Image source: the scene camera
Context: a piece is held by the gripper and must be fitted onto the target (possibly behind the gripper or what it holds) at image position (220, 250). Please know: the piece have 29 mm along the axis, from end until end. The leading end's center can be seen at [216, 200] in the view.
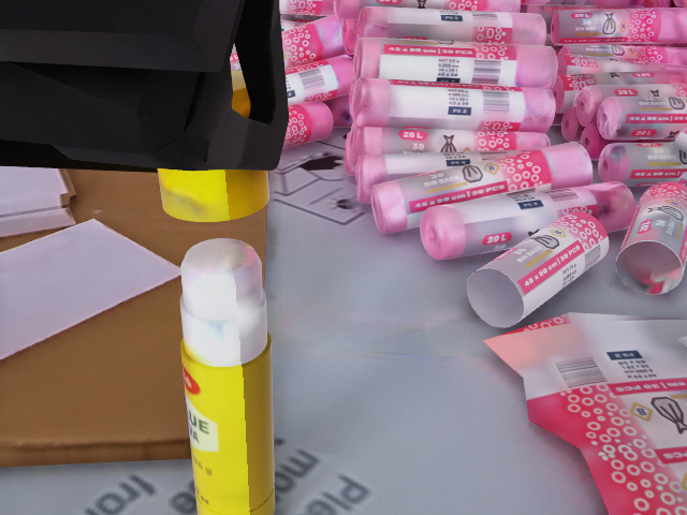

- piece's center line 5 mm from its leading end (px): [214, 181]
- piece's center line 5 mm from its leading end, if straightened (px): [215, 181]

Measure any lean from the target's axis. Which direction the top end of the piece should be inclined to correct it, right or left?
It should be inclined to the right.

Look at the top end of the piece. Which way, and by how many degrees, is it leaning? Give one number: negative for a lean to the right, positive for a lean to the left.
+2.1°
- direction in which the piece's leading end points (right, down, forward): [0.02, 0.89, 0.46]
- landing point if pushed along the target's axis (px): [219, 250]
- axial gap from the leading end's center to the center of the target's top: 14.0 mm
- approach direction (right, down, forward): [-0.03, 0.86, 0.50]

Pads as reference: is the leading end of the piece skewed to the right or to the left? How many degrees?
0.3° left

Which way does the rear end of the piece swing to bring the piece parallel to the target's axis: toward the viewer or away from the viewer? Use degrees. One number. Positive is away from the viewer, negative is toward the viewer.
-3.5

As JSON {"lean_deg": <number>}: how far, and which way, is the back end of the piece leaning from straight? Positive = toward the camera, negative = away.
{"lean_deg": -3.5}
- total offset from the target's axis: 0.2 mm
